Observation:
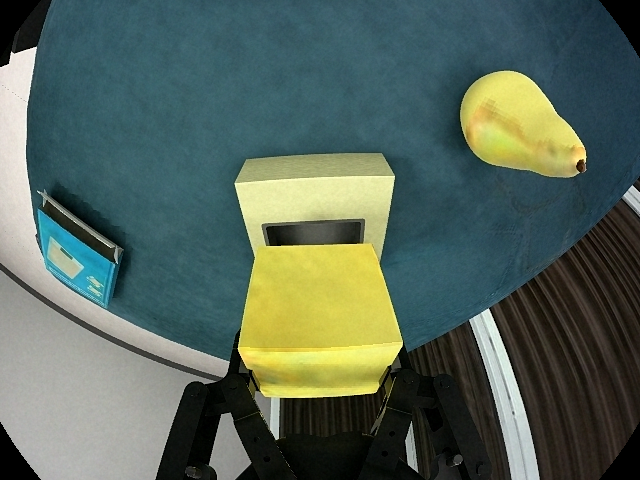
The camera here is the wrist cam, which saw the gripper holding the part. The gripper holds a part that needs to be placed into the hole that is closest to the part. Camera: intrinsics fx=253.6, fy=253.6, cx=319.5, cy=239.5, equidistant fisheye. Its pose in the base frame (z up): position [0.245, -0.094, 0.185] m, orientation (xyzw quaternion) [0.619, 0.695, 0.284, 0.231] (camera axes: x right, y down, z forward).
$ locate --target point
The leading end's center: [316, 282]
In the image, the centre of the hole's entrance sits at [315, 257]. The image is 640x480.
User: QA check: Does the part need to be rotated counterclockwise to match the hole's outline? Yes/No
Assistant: Yes

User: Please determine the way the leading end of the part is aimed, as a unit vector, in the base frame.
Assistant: [0.08, 0.00, -1.00]

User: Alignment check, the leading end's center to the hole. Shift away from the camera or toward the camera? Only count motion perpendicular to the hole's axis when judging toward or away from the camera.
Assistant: Away

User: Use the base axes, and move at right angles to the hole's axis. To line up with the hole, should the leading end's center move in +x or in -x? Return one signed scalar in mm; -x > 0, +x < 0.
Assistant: -15.6

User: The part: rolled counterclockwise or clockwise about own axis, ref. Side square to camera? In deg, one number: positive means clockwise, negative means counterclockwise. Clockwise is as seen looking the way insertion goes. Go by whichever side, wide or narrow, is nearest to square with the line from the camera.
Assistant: 1

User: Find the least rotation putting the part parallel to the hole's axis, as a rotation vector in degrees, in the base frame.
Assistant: [0, 4, 0]

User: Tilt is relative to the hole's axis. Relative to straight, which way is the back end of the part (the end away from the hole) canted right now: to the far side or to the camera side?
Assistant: Camera side

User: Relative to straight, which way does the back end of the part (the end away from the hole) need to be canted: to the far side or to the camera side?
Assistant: Far side

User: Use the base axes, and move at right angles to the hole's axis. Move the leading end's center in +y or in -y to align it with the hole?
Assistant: +y

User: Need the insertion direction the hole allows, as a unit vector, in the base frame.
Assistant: [0.00, 0.00, -1.00]
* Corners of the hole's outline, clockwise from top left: [265, 226], [361, 221], [355, 281], [279, 284]
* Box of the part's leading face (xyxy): [257, 241, 373, 311]
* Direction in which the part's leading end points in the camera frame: [-0.04, -0.62, 0.78]
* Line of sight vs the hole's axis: 47°
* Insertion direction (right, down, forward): [-0.03, -0.68, 0.73]
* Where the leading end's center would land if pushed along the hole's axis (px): [315, 243]
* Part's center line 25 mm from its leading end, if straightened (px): [317, 313]
